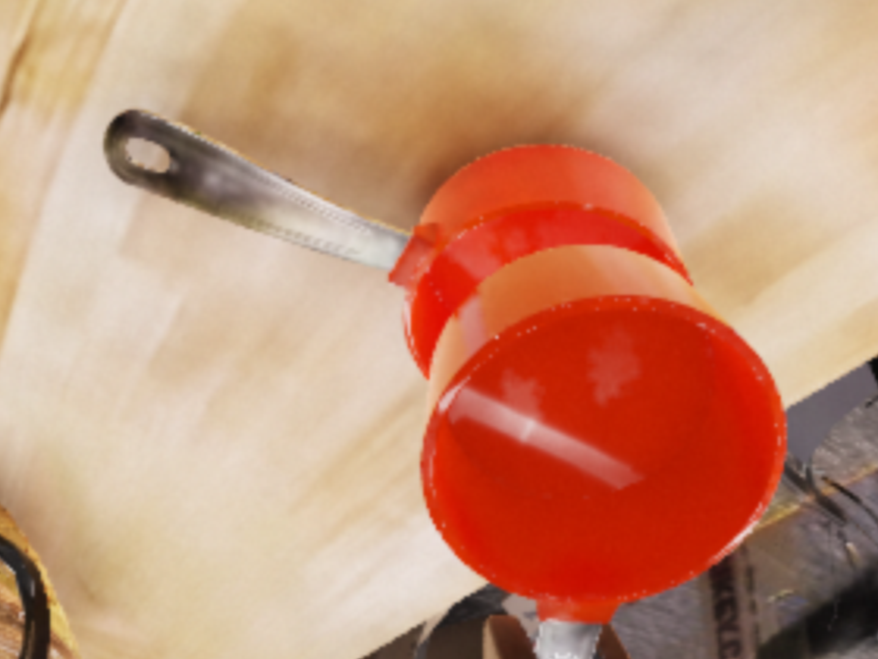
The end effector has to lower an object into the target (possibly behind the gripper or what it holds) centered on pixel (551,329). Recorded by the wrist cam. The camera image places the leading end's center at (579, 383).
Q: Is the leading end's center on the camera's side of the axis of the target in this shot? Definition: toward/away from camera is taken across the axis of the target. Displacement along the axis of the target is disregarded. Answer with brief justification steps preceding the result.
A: Leading end at (579, 383), target at (551, 329)
Gap along the axis ≈ 34.6 mm
Pushed straight in, it lands at (567, 283)
Its miss has a component of 44.2 px towards the camera
Scale that way ≈ 3.25 px/mm
Offset = 44.2 / 3.25 = 13.6 mm
Answer: Yes
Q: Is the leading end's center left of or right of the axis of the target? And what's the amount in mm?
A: 5.0 mm right
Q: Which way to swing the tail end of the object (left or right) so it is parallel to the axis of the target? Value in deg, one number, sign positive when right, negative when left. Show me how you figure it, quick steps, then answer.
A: Leading end at (579, 383)
30 mm back along its center line: (609, 465)
If it were straight, that would be at (591, 501)
The difference has a component of 19.4 px right
At about 5.81 px/mm, that's 19.4 / 5.81 = 3.3 mm
Its tail end leans asin(3.3 / 30) = 6° that way, so its leading end points left
Answer: -6
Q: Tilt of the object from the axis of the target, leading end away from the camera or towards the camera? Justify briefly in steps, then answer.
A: If it were straight, the object would be seen about 44° from end-on
It's seen about 29° from end-on
Its tail end leans 44 - 29 = 15° towards the camera, so its leading end points away from the camera
Answer: Away
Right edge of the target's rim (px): (690, 320)
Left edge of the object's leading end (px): (433, 404)
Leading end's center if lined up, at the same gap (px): (560, 430)
